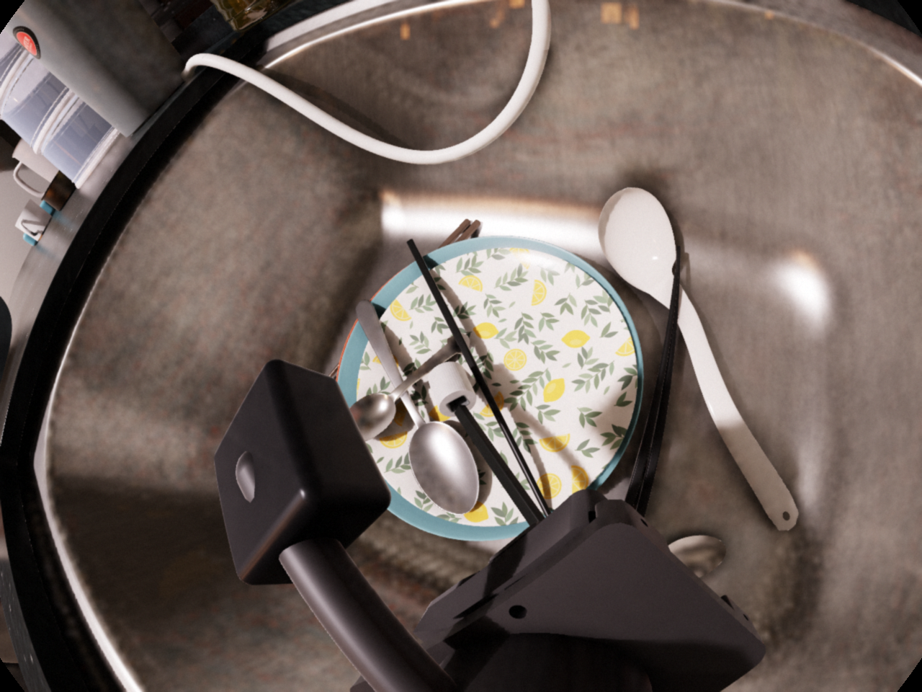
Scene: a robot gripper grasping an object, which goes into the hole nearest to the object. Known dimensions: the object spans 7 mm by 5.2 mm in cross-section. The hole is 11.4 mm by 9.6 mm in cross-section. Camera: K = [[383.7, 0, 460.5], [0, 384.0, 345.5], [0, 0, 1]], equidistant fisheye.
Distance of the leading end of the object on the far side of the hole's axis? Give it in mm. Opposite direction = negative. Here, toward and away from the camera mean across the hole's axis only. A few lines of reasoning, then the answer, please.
Leading end at (459, 408), hole at (458, 403)
Gap along the axis ≈ 3.1 mm
Pushed straight in, it lands at (457, 404)
Its miss has a component of 0.7 px away from the camera
Scale that way ≈ 1.05 px/mm
Offset = 0.7 / 1.05 = 0.7 mm
Answer: 0.7
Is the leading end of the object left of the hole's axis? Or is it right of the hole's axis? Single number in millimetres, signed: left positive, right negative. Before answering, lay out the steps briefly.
Leading end at (459, 408), hole at (458, 403)
Gap along the axis ≈ 3.1 mm
Pushed straight in, it lands at (457, 404)
Its miss has a component of 0.6 px left
Scale that way ≈ 1.72 px/mm
Offset = 0.6 / 1.72 = 0.3 mm
Answer: 0.3
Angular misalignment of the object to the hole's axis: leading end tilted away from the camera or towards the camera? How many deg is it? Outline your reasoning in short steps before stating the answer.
Leading end at (459, 408)
50 mm back along its center line: (503, 473)
If it were straight, that would be at (490, 481)
The difference has a component of 0.6 px towards the camera
At about 0.84 px/mm, that's 0.6 / 0.84 = 0.7 mm
Its rear end leans asin(0.7 / 50) = 1° that way, so its leading end points away from the camera
Answer: 1° away
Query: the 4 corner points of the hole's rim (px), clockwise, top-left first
(446, 404), (463, 395), (469, 403), (452, 412)
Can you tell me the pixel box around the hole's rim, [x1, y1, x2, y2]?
[446, 395, 469, 412]
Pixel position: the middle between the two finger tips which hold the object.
(561, 538)
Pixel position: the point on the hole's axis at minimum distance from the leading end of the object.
(459, 407)
